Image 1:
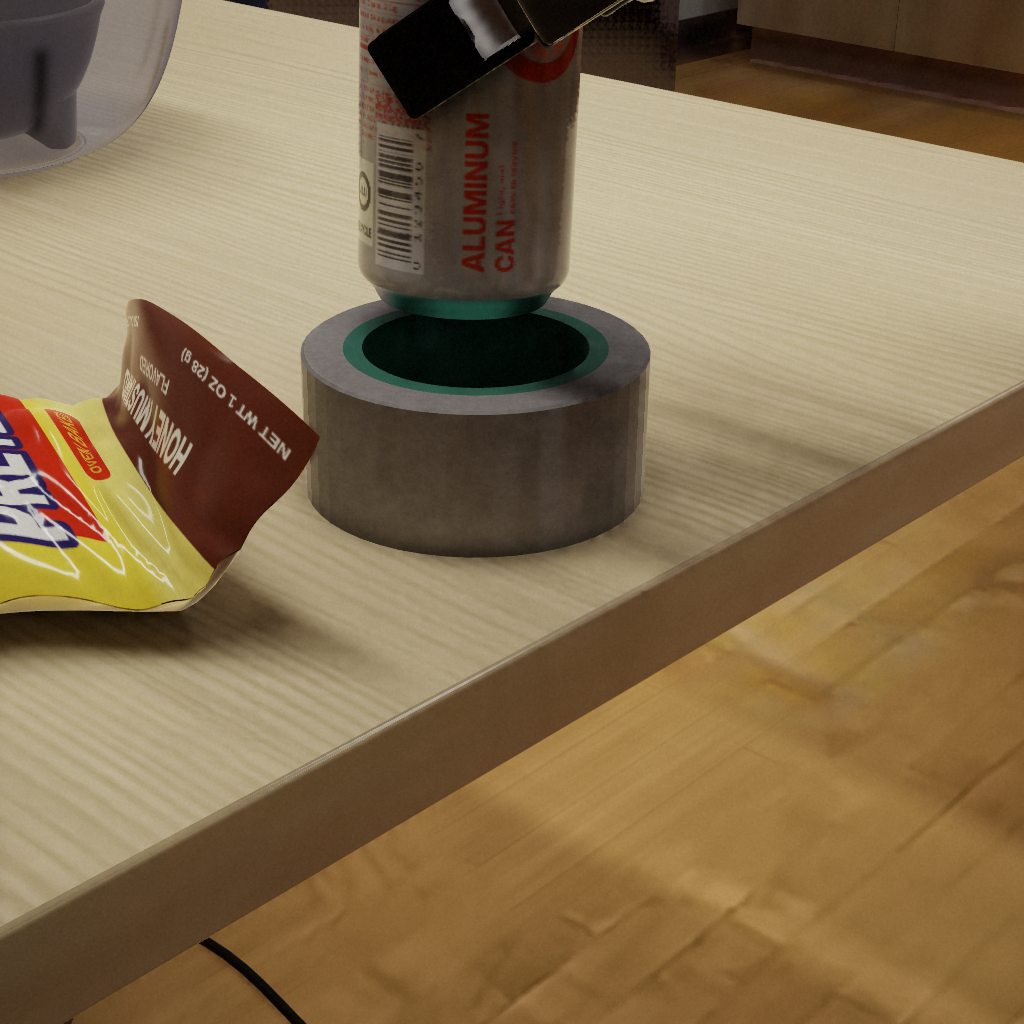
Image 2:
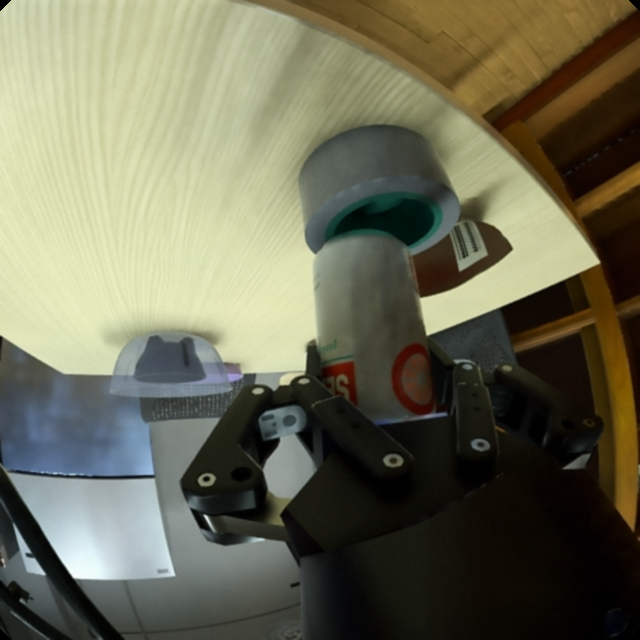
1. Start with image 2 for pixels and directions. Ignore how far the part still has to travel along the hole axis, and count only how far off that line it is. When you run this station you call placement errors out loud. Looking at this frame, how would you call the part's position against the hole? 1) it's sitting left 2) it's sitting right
1
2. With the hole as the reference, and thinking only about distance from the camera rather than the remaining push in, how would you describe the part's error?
Further from the camera than the target
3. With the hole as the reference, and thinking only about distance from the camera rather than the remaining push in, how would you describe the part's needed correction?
Closer to the camera
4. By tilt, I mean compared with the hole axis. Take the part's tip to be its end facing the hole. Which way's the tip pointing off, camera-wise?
Away from the camera.
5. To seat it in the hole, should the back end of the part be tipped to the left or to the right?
right
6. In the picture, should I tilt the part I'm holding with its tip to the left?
Yes
